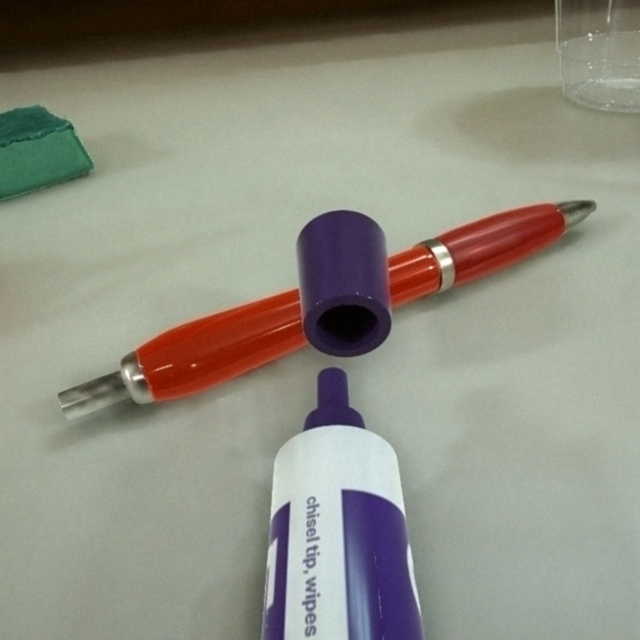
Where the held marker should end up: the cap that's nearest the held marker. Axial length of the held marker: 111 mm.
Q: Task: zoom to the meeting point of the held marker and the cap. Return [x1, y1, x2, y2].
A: [230, 240, 520, 530]
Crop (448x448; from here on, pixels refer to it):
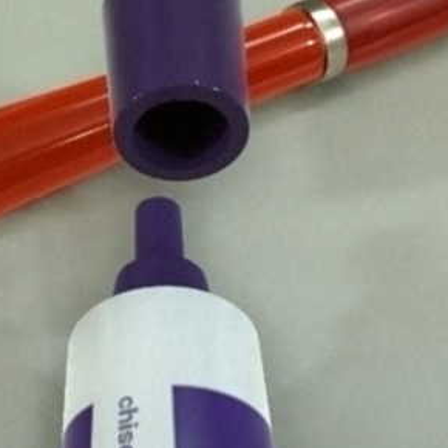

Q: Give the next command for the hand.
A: Tilt the held marker's back end 6° further from the camera, pivoting on its leading end. Shift the held marker 3 mm to the right. Then slide it straight in.

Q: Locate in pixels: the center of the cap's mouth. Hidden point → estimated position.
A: (181, 136)

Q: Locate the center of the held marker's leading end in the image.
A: (157, 201)

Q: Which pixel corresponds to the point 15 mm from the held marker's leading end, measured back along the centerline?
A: (161, 311)

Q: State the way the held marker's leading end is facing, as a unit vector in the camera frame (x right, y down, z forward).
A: [-0.01, -0.61, 0.79]

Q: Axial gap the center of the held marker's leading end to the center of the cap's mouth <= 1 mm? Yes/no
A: No

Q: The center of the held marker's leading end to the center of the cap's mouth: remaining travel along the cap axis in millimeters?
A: 8 mm

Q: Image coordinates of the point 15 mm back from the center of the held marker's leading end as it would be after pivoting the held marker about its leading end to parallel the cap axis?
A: (162, 320)

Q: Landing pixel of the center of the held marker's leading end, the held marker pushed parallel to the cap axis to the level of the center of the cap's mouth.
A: (155, 150)
